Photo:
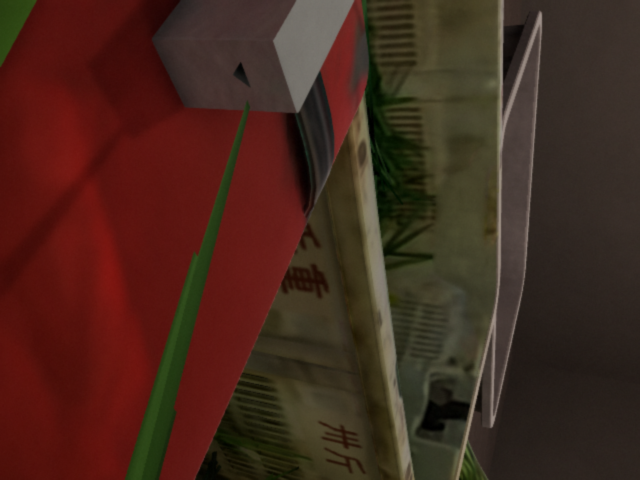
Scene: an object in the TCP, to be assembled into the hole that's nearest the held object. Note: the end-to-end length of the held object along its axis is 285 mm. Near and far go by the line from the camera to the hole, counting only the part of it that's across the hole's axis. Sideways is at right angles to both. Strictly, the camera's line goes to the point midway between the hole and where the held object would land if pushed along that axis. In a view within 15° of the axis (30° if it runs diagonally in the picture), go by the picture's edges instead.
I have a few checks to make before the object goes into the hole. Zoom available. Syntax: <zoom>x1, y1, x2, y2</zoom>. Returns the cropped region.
<zoom>150, 10, 340, 200</zoom>
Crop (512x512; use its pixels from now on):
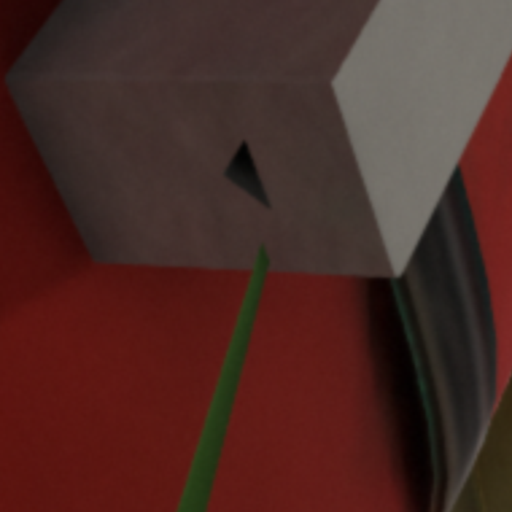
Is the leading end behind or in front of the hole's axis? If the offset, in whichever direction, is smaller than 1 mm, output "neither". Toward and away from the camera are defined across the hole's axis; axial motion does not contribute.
Behind
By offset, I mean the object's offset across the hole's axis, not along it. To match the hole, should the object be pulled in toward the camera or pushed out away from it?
Pulled in
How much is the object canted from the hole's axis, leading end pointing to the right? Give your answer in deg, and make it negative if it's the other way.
-9
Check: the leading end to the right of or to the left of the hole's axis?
Right
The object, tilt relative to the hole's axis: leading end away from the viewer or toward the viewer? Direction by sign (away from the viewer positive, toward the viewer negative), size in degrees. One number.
+8
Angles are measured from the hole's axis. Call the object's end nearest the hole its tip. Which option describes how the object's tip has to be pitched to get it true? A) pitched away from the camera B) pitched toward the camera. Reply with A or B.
B
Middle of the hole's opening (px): (240, 175)
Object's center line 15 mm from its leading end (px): (222, 392)
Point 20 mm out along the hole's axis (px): (128, 362)
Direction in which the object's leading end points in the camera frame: [0.12, -0.78, 0.61]
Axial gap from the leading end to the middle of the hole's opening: 3.5 mm
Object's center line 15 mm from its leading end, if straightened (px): (182, 393)
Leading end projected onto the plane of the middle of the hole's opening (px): (280, 220)
